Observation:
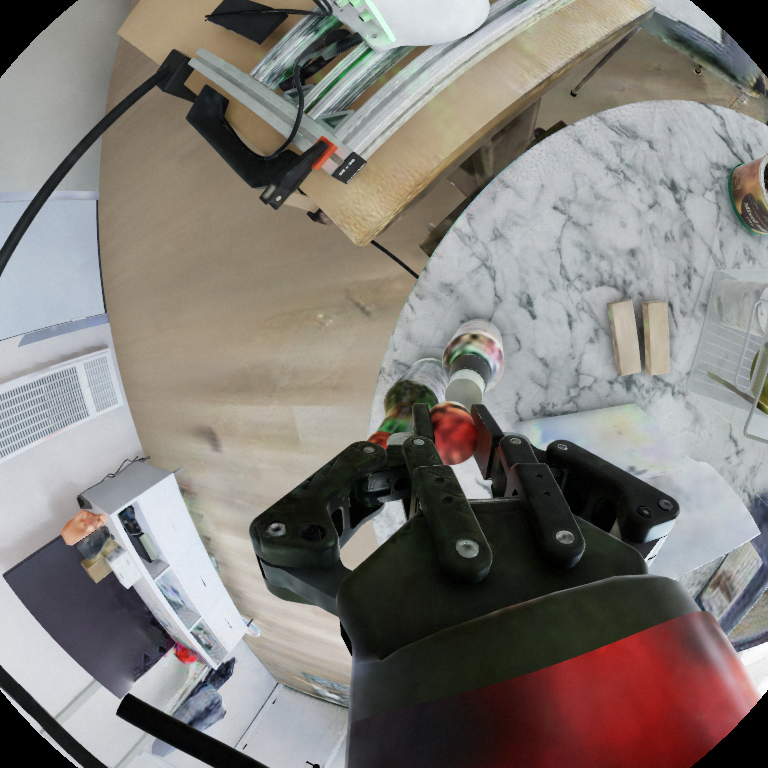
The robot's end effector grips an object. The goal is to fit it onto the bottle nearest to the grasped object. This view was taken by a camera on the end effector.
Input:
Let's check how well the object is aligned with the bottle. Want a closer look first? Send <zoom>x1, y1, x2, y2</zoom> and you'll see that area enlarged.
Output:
<zoom>400, 350, 510, 460</zoom>
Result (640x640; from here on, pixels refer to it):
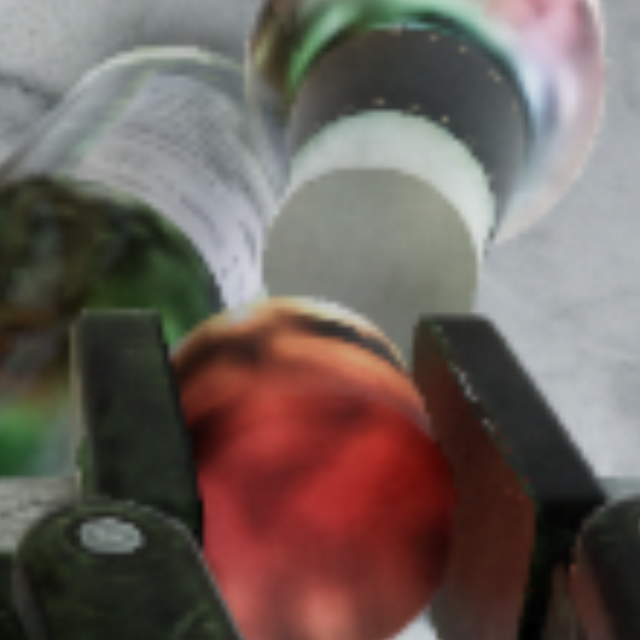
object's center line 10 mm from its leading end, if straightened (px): (259, 478)
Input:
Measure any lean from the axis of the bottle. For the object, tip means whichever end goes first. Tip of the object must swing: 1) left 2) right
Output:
2
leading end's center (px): (276, 429)
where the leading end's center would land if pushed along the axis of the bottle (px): (309, 338)
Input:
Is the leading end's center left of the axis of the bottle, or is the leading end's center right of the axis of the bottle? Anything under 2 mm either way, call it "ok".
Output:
left
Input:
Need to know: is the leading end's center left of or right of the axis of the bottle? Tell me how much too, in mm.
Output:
3.6 mm left
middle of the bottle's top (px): (369, 271)
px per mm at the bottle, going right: 10.4
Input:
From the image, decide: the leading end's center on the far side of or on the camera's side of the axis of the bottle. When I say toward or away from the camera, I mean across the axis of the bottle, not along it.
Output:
far side
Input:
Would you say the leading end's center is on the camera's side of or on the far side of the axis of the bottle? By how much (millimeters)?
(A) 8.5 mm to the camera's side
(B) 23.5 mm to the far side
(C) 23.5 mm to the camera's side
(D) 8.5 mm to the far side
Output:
D
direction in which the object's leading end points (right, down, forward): [0.02, -0.31, 0.95]
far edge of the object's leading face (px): (237, 553)
